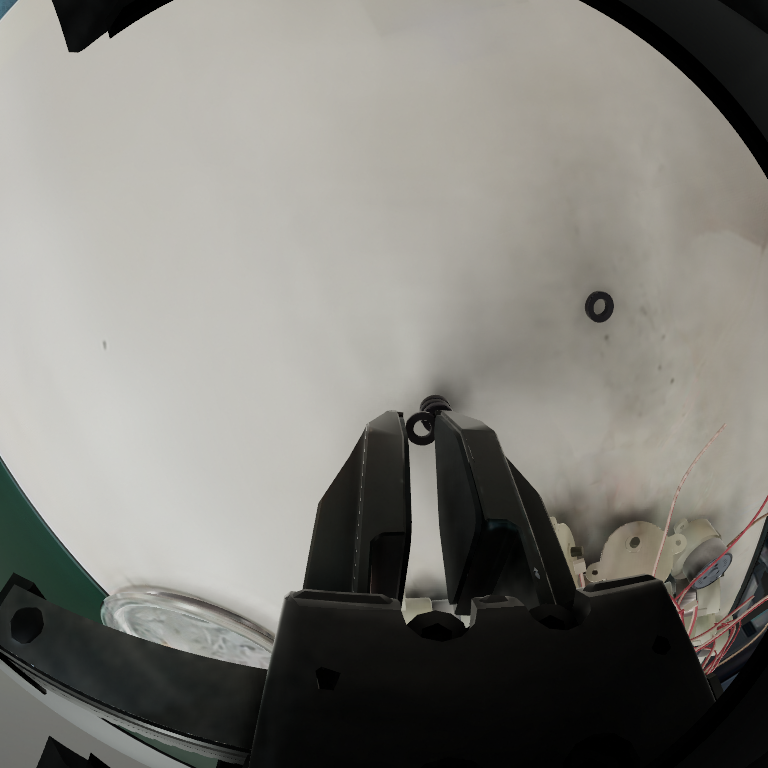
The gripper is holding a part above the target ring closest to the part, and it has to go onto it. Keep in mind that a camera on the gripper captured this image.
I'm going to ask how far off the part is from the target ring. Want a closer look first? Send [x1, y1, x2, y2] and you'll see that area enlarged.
[370, 360, 480, 470]
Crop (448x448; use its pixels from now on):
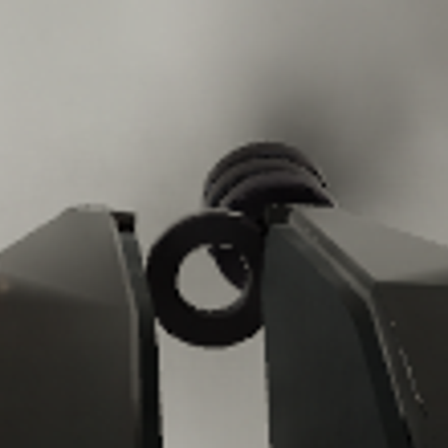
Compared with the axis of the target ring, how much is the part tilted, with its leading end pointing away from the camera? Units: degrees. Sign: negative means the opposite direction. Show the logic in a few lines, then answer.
Leading end at (211, 275)
10 mm back along its center line: (223, 311)
If it were straight, that would be at (220, 352)
The difference has a component of 37.4 px towards the camera
At about 13.45 px/mm, that's 37.4 / 13.45 = 2.8 mm
Its rear end leans asin(2.8 / 10) = 16° that way, so its leading end points away from the camera
Final answer: 16
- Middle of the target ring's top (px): (279, 244)
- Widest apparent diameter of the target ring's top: 134 px
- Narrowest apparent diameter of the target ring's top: 117 px
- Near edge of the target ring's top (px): (270, 184)
